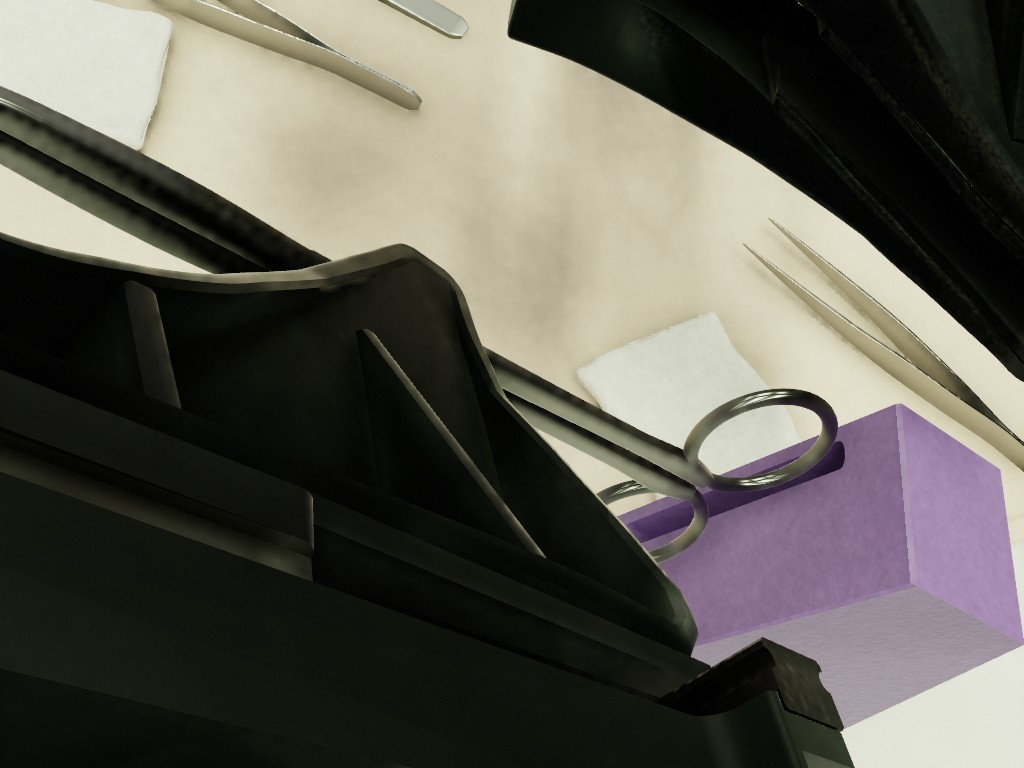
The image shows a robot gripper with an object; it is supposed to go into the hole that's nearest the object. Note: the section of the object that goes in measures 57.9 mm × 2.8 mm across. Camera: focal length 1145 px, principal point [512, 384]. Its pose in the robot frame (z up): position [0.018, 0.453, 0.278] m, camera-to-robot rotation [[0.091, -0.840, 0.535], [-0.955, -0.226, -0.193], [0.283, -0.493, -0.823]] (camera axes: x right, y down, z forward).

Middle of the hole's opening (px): [723, 499]
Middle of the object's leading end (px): [741, 509]
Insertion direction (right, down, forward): [0.77, 0.41, 0.49]
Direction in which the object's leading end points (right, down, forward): [0.69, 0.36, 0.63]
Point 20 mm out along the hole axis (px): [656, 463]
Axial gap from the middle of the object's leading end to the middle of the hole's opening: 8 mm
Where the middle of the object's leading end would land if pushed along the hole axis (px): [767, 522]
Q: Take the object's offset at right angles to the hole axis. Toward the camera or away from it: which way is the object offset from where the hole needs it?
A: Toward
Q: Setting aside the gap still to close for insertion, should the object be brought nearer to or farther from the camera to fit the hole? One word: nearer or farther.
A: farther
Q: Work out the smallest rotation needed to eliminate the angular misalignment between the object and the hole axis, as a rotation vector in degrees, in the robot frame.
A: [-7, 2, -6]
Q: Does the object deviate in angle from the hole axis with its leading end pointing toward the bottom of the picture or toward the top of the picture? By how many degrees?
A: 0°
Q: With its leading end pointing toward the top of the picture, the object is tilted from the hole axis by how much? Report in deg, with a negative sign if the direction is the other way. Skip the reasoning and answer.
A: 0
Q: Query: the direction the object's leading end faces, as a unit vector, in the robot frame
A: [0.09, -0.86, -0.50]
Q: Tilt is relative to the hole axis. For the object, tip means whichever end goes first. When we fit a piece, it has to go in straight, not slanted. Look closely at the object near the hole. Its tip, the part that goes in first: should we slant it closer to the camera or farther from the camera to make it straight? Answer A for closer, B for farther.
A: A
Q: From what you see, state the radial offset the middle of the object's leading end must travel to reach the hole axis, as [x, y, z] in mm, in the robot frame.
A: [9.1, 4.3, -10.6]
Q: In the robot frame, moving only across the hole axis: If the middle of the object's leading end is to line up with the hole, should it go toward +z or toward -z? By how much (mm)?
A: 11 mm -z
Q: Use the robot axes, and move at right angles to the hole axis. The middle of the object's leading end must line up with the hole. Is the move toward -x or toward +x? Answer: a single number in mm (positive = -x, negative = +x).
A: -9
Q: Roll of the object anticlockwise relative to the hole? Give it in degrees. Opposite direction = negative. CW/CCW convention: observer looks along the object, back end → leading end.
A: 18
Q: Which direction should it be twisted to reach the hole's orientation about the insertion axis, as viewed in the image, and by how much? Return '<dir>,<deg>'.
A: clockwise,18
